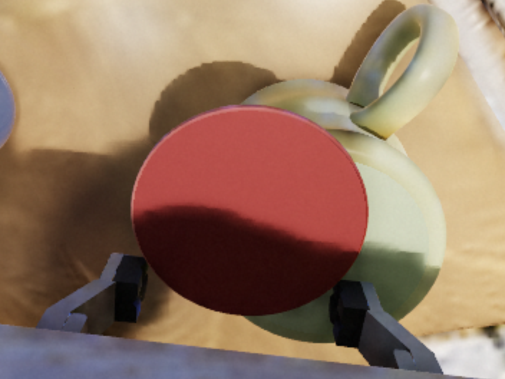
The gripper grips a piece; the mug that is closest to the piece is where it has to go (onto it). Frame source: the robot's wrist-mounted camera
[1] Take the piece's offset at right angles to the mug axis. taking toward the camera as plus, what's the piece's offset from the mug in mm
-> +22 mm

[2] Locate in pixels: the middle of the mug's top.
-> (323, 252)

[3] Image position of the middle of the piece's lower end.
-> (248, 214)

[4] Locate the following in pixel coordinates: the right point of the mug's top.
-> (444, 244)

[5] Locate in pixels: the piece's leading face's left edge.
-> (134, 223)

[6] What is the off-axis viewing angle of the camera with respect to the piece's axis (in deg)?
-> 33

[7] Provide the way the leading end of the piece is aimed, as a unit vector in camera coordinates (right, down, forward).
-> [0.03, -0.27, 0.96]

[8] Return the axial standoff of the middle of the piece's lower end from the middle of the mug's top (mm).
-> 3

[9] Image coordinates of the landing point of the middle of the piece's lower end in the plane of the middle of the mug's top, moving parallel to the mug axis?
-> (249, 209)
